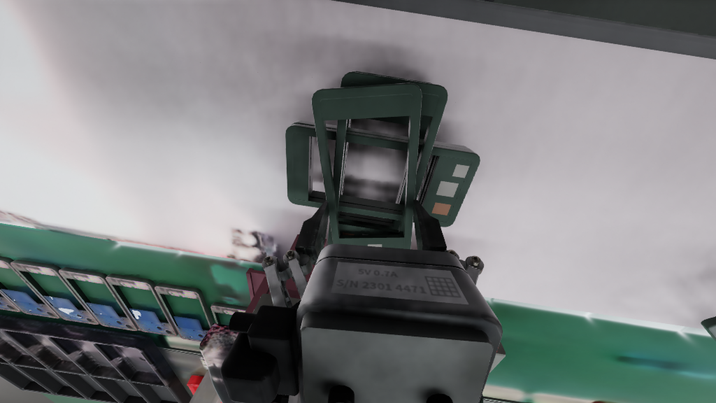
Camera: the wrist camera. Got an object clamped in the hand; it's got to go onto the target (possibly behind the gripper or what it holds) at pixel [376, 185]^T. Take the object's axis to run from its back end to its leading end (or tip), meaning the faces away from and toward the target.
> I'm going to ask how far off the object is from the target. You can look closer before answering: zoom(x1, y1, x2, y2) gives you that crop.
zoom(220, 0, 610, 390)
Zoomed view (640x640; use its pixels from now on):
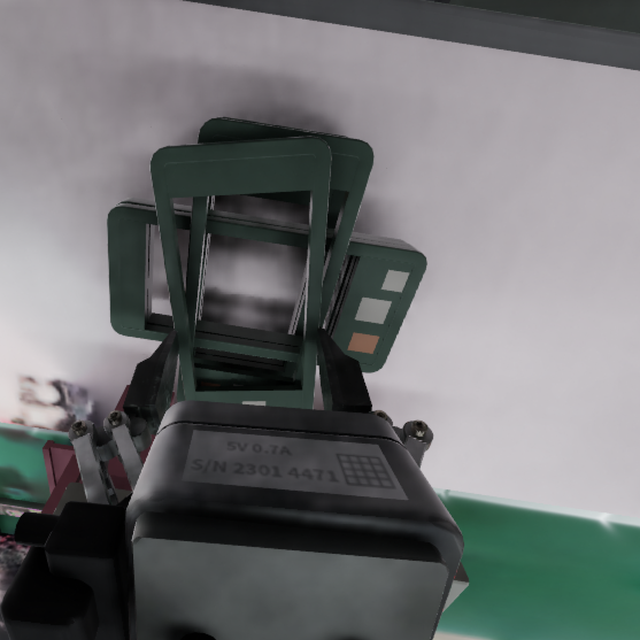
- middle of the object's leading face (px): (245, 313)
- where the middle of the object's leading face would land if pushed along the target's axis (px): (245, 312)
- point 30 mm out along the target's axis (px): (255, 332)
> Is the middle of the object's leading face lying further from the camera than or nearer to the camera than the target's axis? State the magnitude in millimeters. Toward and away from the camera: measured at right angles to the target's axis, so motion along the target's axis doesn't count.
5.0 mm further
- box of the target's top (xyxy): [174, 113, 381, 426]
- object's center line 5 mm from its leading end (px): (245, 317)
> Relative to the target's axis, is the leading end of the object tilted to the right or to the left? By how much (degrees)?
1° left
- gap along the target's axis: 1.1 mm
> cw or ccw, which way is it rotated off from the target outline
ccw
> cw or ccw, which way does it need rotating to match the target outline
cw
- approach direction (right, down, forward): [0.08, -0.50, 0.86]
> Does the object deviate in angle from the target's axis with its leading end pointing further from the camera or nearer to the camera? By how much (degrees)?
0°
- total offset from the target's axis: 7.4 mm
